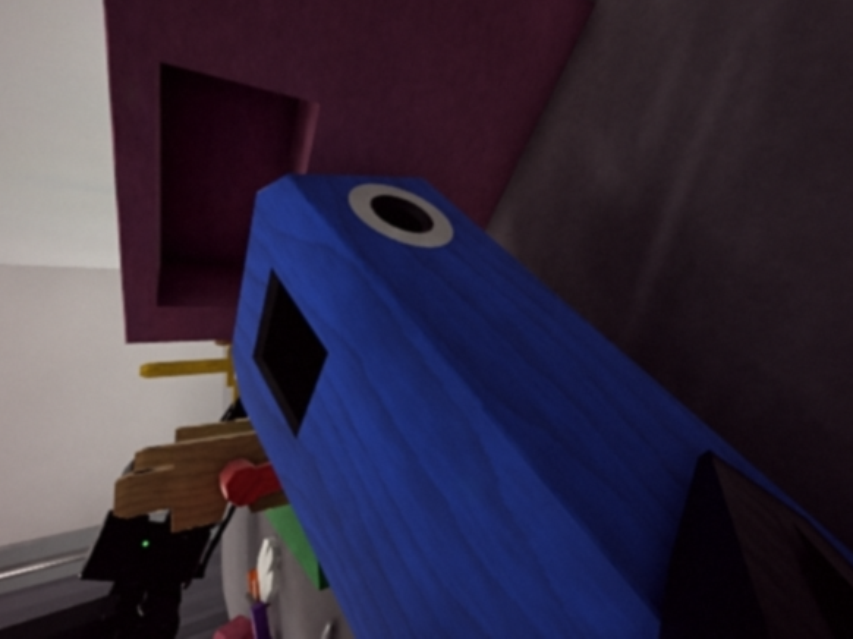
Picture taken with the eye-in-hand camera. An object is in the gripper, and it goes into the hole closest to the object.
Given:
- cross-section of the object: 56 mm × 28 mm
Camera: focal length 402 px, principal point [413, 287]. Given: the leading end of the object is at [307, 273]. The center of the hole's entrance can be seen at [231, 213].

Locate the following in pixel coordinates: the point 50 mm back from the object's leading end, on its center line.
[454, 477]
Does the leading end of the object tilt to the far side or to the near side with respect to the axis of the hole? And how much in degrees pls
near side, 10°
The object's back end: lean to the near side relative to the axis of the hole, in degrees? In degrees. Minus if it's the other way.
-10
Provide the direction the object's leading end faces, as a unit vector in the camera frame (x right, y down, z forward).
[-0.59, -0.65, 0.48]
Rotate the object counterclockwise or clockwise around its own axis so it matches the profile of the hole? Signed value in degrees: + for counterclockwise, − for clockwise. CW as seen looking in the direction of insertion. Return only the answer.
0
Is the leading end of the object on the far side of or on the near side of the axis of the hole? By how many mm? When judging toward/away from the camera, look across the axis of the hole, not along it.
far side, 4.1 mm
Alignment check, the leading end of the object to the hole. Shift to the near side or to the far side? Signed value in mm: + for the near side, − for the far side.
+4.1
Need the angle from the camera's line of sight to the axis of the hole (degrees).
29°
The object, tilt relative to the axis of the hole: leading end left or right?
left
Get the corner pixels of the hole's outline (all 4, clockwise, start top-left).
[154, 60], [320, 103], [279, 307], [156, 306]
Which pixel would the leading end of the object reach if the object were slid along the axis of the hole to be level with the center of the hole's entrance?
[288, 218]
